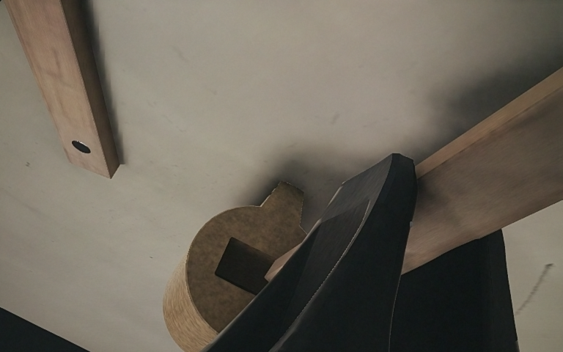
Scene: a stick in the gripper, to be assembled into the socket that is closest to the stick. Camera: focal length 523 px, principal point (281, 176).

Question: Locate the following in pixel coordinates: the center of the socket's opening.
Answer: (258, 272)

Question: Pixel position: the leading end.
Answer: (292, 288)

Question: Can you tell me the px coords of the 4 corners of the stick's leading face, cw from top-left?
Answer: (275, 259), (319, 299), (309, 318), (263, 277)

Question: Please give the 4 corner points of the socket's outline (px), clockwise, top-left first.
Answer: (231, 236), (299, 270), (285, 309), (213, 275)

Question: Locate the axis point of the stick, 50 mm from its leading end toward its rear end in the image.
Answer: (411, 220)

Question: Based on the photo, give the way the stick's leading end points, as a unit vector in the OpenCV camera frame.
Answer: [-0.50, 0.45, 0.74]

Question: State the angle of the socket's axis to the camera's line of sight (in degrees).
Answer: 22°

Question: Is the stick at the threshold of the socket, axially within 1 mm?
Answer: No

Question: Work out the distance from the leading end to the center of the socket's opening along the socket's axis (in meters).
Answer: 0.0046 m

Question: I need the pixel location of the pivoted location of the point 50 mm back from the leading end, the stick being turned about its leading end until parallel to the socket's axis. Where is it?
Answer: (377, 235)

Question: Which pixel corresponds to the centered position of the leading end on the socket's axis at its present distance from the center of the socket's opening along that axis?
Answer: (262, 268)

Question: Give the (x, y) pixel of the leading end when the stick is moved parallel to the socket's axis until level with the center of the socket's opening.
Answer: (286, 292)

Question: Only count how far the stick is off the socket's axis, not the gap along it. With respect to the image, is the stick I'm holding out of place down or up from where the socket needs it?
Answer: down

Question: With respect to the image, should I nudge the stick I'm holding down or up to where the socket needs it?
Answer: up

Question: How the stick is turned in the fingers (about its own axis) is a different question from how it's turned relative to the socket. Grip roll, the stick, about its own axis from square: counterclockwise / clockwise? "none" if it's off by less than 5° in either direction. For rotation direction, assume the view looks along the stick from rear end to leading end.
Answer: Clockwise

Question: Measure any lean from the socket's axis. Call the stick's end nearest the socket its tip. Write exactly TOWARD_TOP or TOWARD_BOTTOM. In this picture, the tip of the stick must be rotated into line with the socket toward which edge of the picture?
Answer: TOWARD_TOP

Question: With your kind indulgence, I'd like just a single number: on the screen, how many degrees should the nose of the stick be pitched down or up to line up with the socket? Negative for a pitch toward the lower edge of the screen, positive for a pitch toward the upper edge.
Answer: +6°

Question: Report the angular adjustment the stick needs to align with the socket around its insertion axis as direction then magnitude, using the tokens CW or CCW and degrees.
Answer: CCW 13

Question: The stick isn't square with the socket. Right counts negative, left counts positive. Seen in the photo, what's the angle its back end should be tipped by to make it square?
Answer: 11°

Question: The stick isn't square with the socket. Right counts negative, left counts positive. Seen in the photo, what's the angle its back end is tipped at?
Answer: -11°

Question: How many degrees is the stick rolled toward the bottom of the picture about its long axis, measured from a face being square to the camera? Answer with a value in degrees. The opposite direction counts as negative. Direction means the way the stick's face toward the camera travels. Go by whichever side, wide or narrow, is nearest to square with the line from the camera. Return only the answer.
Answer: +24

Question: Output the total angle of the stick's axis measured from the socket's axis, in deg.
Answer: 12°
